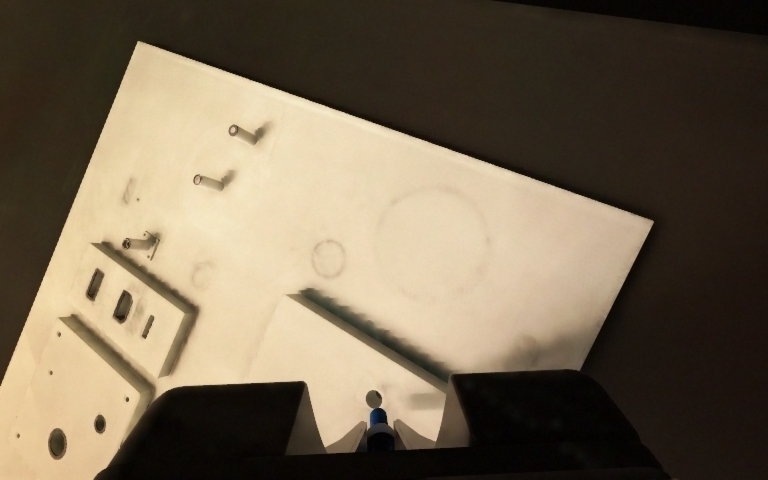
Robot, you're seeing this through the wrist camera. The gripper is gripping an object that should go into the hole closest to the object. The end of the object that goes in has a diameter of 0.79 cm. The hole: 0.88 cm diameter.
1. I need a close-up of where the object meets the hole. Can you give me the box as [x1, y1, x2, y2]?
[330, 350, 450, 470]
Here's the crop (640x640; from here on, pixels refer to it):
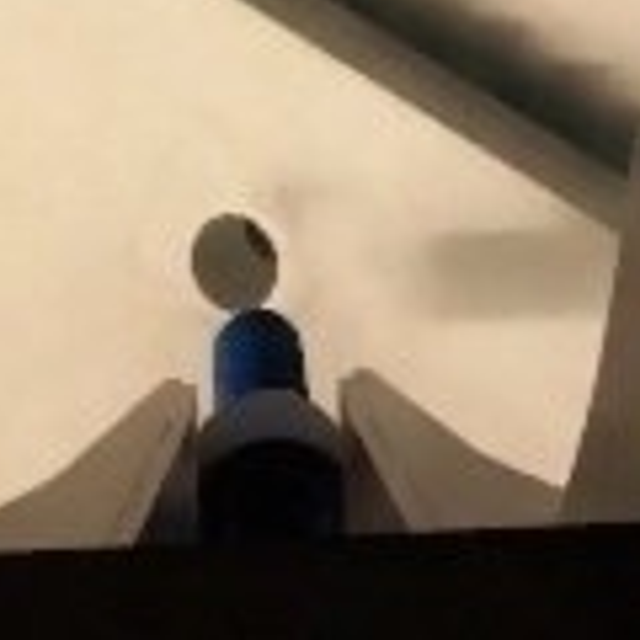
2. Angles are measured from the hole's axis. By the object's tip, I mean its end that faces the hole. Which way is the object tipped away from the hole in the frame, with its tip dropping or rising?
rising
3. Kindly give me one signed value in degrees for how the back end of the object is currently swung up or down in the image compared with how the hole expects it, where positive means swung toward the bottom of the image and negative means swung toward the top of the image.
+4°
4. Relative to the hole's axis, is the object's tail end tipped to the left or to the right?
Right
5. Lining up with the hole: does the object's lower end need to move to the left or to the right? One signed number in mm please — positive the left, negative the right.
8
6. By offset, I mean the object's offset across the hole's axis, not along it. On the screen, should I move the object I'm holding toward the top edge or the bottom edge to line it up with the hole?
top
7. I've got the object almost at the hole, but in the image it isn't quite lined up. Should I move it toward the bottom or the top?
top
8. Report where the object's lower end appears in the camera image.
(256,351)
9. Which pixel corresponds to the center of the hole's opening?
(234,264)
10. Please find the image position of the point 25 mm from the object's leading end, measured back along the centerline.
(271,503)
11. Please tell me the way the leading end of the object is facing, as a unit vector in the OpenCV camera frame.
[-0.06, 0.03, 1.00]
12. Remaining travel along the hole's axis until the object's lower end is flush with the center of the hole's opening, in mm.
14 mm
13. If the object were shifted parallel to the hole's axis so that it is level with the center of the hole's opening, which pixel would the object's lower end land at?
(312,297)
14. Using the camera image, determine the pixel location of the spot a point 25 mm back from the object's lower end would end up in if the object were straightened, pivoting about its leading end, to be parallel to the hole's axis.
(134,469)
